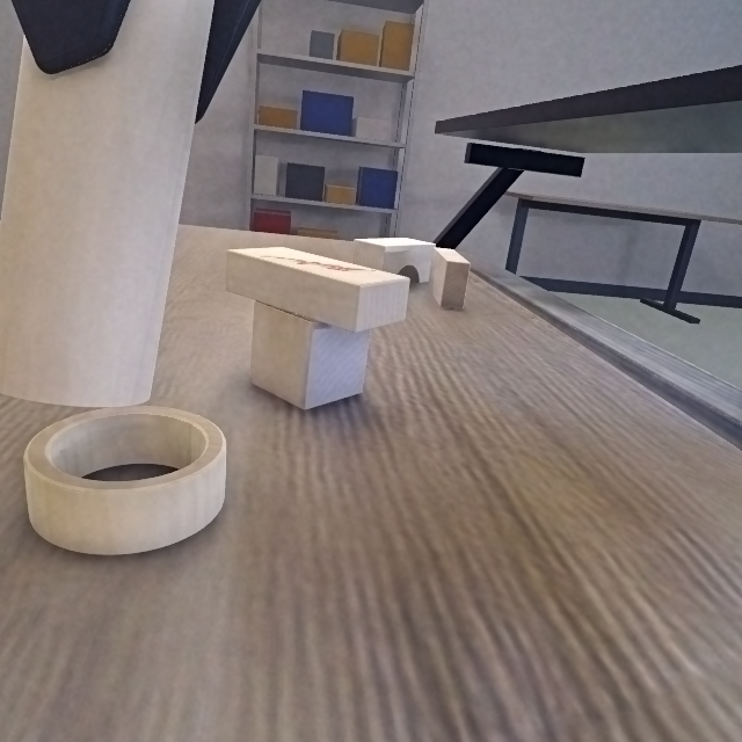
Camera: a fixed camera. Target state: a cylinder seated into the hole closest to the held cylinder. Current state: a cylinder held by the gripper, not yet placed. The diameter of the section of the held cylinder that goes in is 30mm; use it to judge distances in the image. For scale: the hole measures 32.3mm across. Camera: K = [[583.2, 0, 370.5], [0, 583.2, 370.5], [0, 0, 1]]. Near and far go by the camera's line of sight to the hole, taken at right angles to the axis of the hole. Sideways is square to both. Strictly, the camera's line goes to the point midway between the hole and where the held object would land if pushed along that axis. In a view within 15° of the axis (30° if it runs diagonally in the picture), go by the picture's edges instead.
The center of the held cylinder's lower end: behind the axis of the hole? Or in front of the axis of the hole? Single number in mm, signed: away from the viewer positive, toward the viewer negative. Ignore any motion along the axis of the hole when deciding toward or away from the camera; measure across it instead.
-7

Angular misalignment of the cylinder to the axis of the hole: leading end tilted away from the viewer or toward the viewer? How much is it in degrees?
Toward, 9.6 deg

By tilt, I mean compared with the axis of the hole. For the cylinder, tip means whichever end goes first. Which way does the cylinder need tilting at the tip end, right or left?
Right

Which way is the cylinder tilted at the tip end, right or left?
Left

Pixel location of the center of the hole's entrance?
[131, 441]

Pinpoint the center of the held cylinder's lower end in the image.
[70, 387]

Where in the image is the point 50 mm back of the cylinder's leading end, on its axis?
[107, 131]

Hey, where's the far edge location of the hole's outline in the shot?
[127, 410]

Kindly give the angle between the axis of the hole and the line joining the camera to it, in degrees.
63.1 deg

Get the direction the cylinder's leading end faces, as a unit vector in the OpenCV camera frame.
[-0.20, 0.97, 0.11]

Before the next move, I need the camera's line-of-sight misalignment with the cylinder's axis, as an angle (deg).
77.5 deg

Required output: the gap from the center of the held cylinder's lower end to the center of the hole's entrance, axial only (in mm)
16 mm

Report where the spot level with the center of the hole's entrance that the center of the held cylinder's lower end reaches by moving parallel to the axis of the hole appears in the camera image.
[74, 461]
